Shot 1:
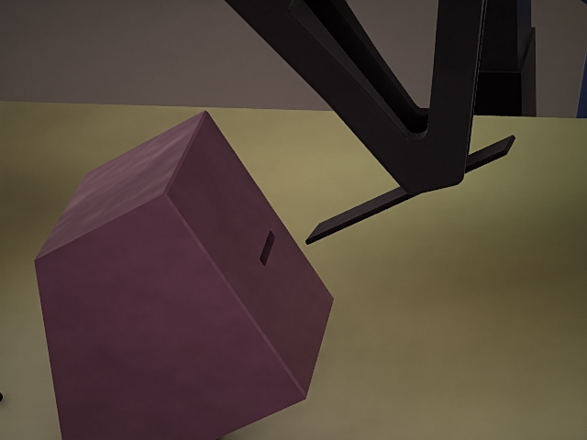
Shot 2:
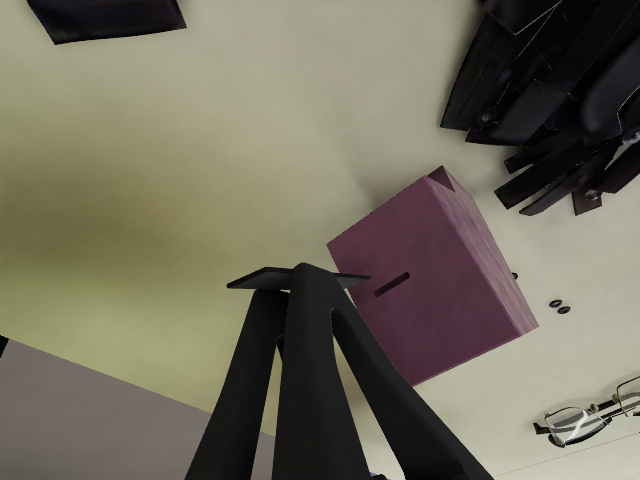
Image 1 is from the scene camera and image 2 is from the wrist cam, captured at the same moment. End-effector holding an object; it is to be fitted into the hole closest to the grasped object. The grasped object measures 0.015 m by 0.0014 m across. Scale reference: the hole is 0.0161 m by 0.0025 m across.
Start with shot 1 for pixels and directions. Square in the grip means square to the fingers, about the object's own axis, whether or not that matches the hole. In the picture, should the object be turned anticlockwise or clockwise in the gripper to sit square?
anticlockwise
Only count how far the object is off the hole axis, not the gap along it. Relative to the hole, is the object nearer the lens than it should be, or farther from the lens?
Farther
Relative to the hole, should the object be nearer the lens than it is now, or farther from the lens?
Nearer
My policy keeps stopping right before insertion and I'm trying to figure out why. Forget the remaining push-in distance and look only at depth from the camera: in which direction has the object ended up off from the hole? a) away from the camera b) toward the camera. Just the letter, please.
a
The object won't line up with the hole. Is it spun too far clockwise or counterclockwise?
It's spun 10.8° too far clockwise.
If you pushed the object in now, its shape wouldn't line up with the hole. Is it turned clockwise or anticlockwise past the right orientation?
It's turned clockwise past it.
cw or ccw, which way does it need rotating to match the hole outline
ccw
